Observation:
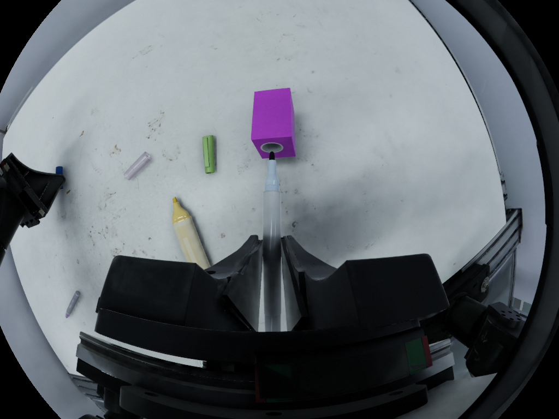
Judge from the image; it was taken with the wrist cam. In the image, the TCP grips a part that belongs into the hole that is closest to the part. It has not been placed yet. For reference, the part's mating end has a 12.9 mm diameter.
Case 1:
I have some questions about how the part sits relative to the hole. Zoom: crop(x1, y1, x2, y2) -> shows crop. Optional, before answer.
crop(220, 100, 340, 220)
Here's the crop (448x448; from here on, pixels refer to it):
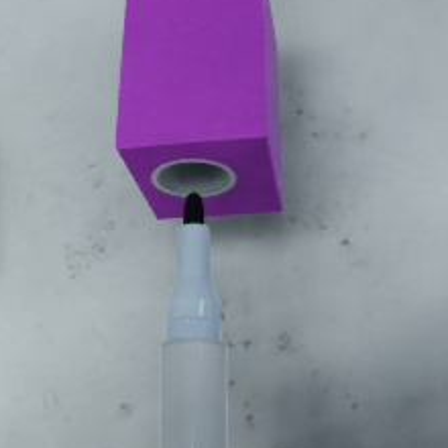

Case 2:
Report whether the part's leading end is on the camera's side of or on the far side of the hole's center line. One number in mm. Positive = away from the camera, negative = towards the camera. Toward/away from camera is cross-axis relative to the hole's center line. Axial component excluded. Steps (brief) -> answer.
Leading end at [194, 192], hole at [193, 179]
Gap along the axis ≈ 8.6 mm
Pushed straight in, it lands at [194, 155]
Its miss has a component of 23.3 px towards the camera
Scale that way ≈ 2.17 px/mm
Offset = 23.3 / 2.17 = 10.7 mm
Answer: -10.7

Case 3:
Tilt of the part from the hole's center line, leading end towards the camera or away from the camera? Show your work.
Leading end at [194, 192]
30 mm back along its center line: [193, 338]
If it were straight, that would be at [192, 334]
The difference has a component of 4.3 px away from the camera
At about 1.39 px/mm, that's 4.3 / 1.39 = 3.1 mm
Its tail end leans asin(3.1 / 30) = 6° that way, so its leading end points towards the camera
Answer: Towards

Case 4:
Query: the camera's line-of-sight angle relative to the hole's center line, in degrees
63

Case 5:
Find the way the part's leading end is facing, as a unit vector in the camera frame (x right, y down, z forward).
[0.00, -1.00, 0.07]
